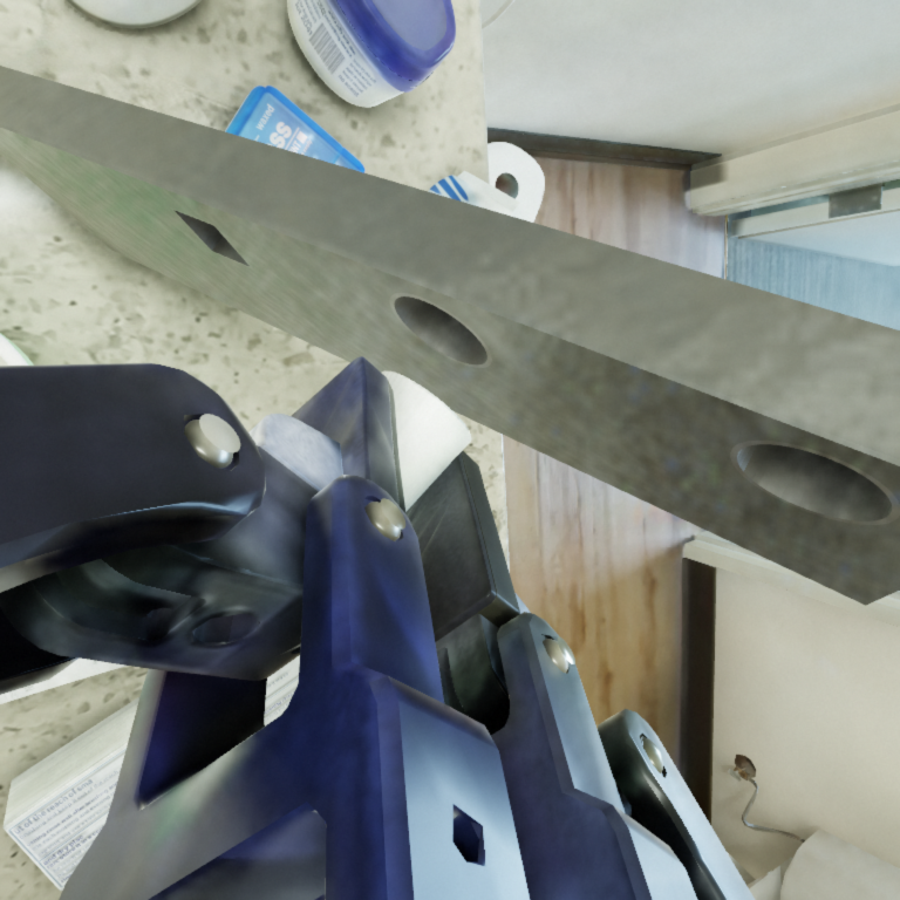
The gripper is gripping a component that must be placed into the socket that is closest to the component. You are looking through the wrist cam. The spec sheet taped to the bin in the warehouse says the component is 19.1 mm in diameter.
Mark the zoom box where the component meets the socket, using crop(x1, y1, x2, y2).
crop(310, 240, 610, 540)
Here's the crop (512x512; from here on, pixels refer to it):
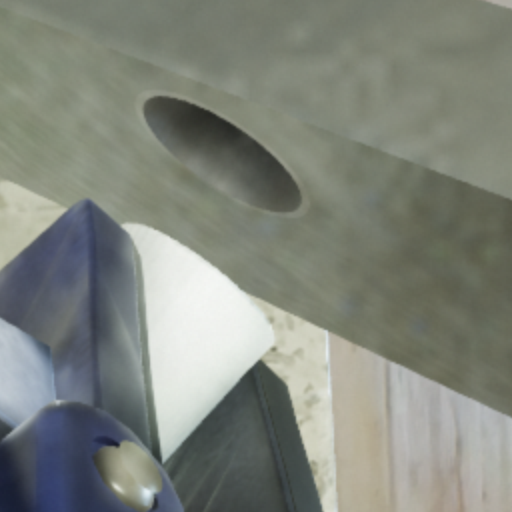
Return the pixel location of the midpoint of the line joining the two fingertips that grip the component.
[114, 352]
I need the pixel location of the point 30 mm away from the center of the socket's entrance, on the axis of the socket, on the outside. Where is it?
[67, 393]
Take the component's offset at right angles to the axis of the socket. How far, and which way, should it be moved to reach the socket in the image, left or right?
5.1 mm left
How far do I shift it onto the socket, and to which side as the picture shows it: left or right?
5.1 mm to the left
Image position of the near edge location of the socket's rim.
[238, 127]
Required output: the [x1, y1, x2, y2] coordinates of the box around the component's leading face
[123, 219, 278, 340]
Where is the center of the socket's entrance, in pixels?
[221, 157]
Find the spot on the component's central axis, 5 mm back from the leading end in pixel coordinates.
[169, 321]
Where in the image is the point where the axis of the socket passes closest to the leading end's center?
[150, 265]
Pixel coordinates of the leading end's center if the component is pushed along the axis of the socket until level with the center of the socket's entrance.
[272, 167]
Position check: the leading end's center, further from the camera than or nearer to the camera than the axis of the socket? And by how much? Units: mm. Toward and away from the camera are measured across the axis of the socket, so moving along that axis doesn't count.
5.9 mm nearer
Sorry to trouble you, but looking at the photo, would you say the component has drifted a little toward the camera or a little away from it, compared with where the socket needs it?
toward
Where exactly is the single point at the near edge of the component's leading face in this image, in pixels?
[214, 264]
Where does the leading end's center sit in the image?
[199, 281]
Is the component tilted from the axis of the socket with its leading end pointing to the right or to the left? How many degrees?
5 degrees right
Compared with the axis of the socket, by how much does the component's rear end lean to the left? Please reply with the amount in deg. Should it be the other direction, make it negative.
5
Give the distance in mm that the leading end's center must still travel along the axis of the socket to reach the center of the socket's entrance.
14.1 mm
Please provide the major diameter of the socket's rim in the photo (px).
186
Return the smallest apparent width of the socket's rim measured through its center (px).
62
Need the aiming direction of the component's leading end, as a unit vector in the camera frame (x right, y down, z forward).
[0.59, -0.79, 0.18]
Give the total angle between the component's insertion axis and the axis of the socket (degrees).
5
